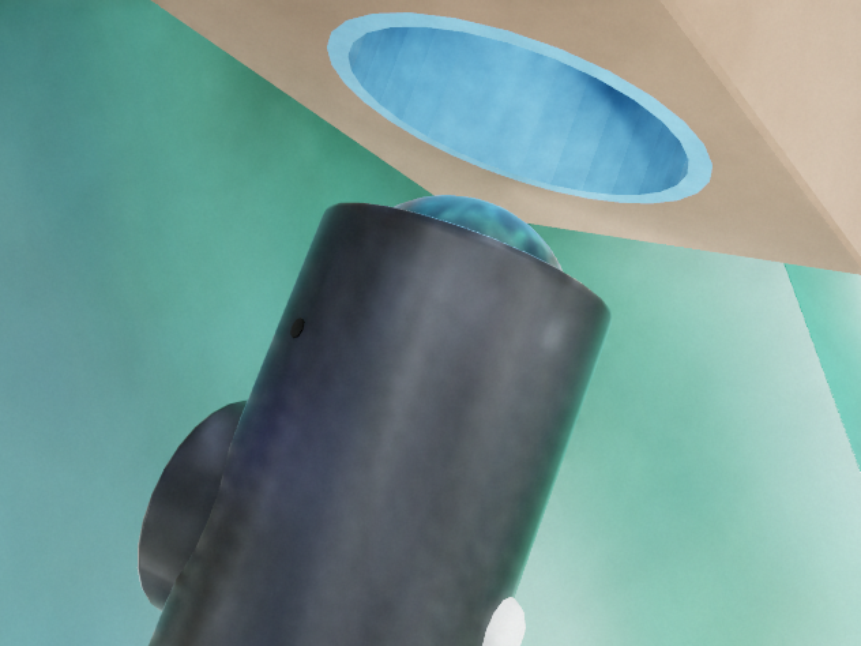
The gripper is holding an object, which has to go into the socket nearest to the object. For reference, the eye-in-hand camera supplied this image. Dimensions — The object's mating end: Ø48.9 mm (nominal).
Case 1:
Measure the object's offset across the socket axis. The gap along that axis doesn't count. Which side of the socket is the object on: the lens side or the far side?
the far side
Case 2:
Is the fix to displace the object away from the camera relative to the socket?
No
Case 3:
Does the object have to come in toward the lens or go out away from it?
in
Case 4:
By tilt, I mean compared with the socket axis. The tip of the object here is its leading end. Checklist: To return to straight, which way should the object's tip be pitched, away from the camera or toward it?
The tip should be pitched 2° toward the camera.
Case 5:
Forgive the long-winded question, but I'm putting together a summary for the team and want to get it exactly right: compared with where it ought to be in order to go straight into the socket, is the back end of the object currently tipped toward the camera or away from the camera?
Toward
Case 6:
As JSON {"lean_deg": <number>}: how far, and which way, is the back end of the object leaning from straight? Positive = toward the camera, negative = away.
{"lean_deg": 2}
